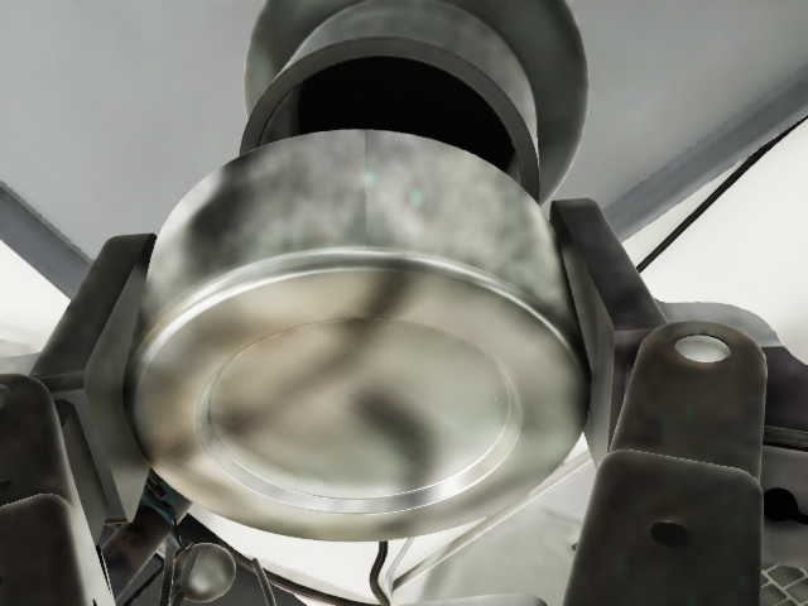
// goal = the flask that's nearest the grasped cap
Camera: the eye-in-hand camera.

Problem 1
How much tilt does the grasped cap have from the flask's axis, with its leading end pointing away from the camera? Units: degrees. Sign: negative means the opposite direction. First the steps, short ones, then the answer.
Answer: Leading end at [359, 297]
20 mm back along its center line: [361, 411]
If it were straight, that would be at [335, 380]
The difference has a component of 27.3 px further from the camera
At about 6.5 px/mm, that's 27.3 / 6.5 = 4.2 mm
Its back end leans asin(4.2 / 20) = 12° that way, so its leading end points nearer to the camera
Answer: -12
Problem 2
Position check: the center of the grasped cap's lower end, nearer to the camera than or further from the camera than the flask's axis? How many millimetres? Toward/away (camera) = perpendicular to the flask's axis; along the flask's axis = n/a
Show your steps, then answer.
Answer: Leading end at [359, 297], flask at [386, 191]
Gap along the axis ≈ 25.5 mm
Pushed straight on, it lands at [381, 220]
Its miss has a component of 29.7 px further from the camera
Scale that way ≈ 5.56 px/mm
Offset = 29.7 / 5.56 = 5.3 mm
Answer: 5.3 mm further
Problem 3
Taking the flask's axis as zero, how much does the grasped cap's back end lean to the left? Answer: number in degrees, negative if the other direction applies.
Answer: -12
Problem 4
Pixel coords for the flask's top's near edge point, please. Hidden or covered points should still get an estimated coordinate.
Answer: [430, 42]
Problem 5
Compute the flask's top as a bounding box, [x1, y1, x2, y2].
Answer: [238, 36, 540, 320]
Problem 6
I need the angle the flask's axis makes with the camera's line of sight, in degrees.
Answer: 24
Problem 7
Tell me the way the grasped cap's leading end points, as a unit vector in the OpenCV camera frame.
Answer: [-0.05, -0.71, 0.70]
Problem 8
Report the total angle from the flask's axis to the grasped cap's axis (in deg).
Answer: 17
